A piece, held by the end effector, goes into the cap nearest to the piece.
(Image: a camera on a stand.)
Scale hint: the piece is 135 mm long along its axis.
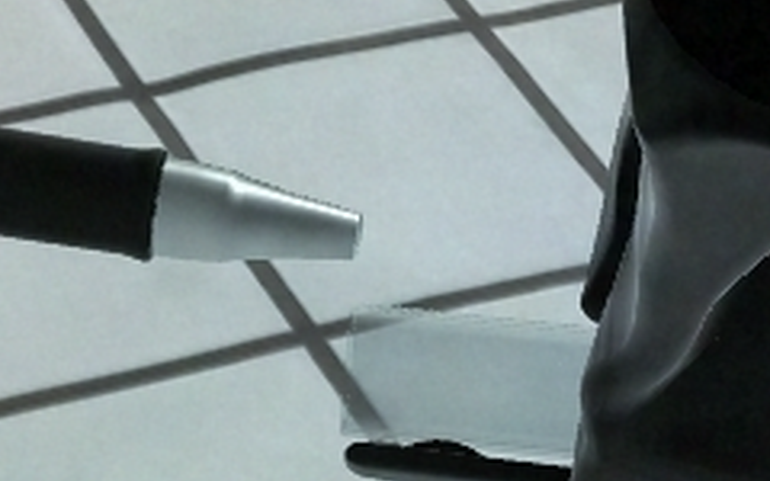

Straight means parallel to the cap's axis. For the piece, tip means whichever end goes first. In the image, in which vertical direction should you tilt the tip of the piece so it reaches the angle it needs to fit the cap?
Up
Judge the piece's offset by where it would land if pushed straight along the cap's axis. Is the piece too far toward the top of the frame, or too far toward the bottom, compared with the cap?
Too far toward the top
